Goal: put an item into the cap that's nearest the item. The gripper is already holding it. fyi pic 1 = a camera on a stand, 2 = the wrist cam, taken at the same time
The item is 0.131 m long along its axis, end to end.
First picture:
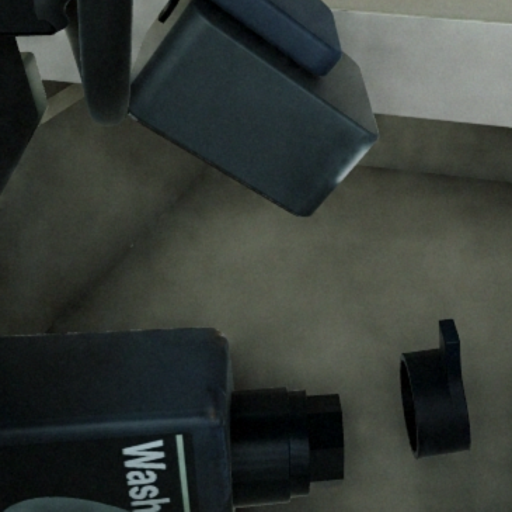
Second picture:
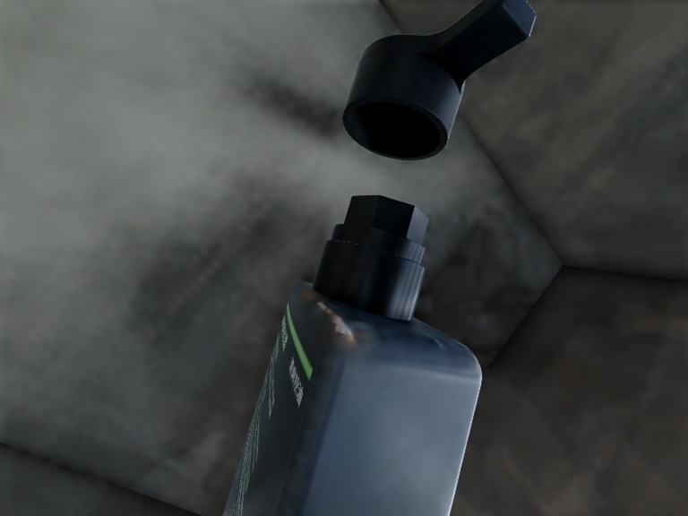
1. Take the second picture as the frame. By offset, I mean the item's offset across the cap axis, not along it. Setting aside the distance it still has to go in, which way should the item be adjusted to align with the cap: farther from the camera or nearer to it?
Nearer
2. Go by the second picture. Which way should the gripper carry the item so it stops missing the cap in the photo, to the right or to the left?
It should carry it to the left.
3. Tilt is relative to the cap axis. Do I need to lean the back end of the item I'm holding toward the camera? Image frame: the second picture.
No.
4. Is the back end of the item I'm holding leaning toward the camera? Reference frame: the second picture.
Yes.
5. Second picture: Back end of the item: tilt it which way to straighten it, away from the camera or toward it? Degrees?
Away from the camera, 5°
